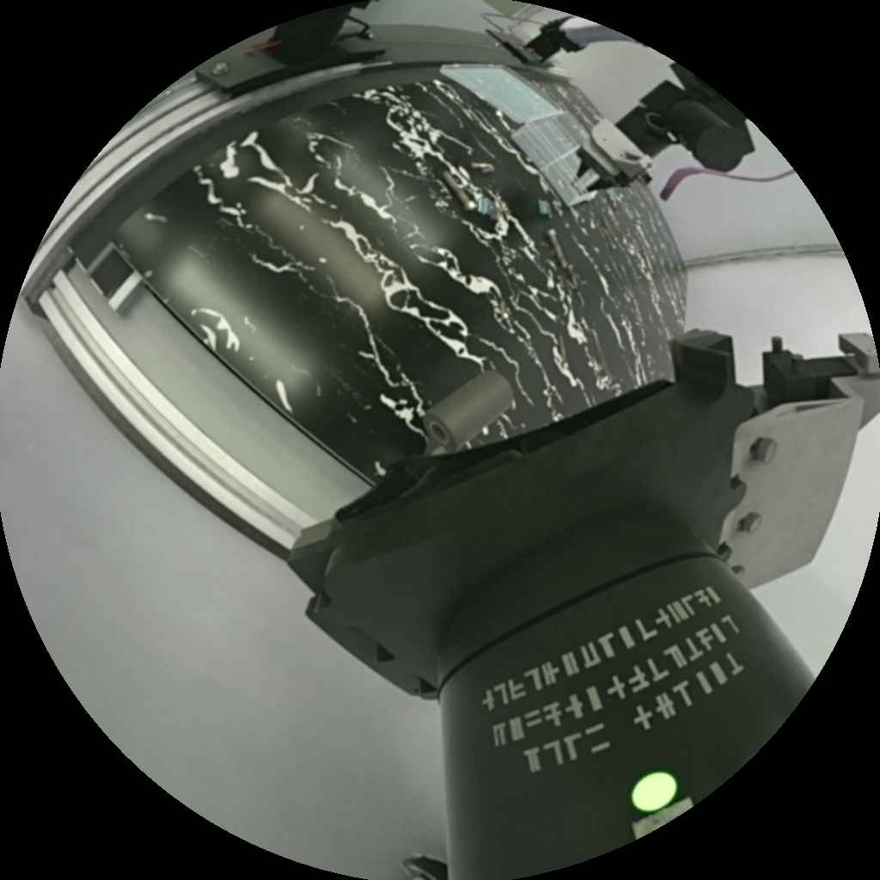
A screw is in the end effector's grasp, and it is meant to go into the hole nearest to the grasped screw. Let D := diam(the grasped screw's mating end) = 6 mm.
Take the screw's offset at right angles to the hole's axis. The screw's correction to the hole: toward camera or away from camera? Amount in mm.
Away from camera, 2 mm.

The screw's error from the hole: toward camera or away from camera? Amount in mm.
Toward camera, 2 mm.

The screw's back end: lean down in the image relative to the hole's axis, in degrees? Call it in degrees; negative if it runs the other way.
+0.5

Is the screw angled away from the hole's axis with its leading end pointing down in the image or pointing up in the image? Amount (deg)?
Up, 0.5°

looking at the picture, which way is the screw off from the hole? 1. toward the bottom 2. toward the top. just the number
1

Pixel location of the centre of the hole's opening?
x=439, y=433

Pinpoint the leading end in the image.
x=444, y=450

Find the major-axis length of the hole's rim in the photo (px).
23 px

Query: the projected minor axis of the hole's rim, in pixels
9 px

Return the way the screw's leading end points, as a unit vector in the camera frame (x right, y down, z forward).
[0.72, -0.57, 0.40]

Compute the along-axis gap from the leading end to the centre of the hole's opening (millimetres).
4 mm

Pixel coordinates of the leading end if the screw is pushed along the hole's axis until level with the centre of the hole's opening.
x=450, y=445

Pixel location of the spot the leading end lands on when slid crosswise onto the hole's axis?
x=432, y=437
